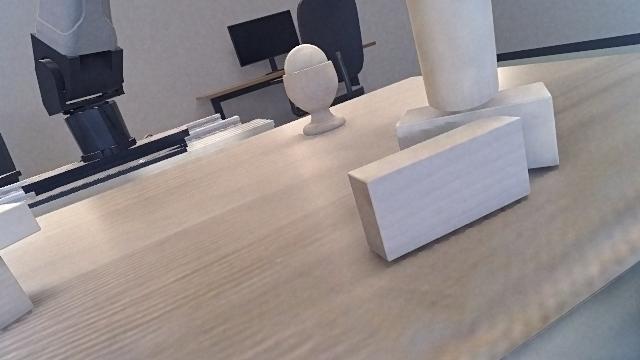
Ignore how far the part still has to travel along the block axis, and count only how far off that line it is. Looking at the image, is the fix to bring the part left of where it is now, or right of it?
The fix is to bring it right.
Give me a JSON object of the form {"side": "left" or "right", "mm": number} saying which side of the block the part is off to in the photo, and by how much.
{"side": "left", "mm": 2}
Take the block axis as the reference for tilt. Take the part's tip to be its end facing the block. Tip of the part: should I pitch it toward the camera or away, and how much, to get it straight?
Toward, 17°
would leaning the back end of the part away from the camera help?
yes
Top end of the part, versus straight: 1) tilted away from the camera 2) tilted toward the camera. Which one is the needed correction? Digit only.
1
